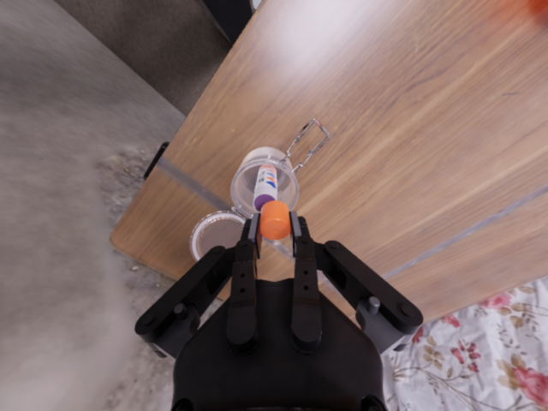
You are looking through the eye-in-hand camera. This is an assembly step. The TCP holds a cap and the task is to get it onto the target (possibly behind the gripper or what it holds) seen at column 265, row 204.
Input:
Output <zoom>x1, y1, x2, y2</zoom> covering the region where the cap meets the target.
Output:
<zoom>230, 150, 330, 250</zoom>
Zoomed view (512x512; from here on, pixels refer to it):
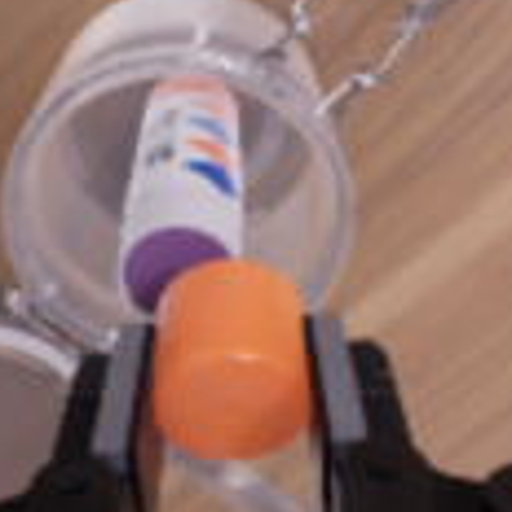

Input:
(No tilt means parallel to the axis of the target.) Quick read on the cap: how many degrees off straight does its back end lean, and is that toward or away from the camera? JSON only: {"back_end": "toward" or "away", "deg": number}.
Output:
{"back_end": "away", "deg": 9}

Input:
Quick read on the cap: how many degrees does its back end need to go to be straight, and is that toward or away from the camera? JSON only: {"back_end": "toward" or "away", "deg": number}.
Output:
{"back_end": "toward", "deg": 9}

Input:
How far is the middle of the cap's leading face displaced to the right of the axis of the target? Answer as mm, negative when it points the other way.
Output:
10.1

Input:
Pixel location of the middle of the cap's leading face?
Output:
(230, 316)

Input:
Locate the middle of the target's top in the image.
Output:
(179, 278)

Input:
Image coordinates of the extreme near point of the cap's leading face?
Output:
(233, 258)

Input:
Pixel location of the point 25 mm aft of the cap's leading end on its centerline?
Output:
(232, 413)

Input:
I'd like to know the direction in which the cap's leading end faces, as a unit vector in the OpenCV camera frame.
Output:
[-0.01, -0.62, 0.78]

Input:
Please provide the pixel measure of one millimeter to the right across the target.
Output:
5.0

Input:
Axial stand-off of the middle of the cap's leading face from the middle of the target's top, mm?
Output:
13.9 mm

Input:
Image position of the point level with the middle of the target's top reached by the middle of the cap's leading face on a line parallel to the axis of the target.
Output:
(229, 279)

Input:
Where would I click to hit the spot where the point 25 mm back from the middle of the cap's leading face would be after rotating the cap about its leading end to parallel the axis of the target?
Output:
(231, 396)
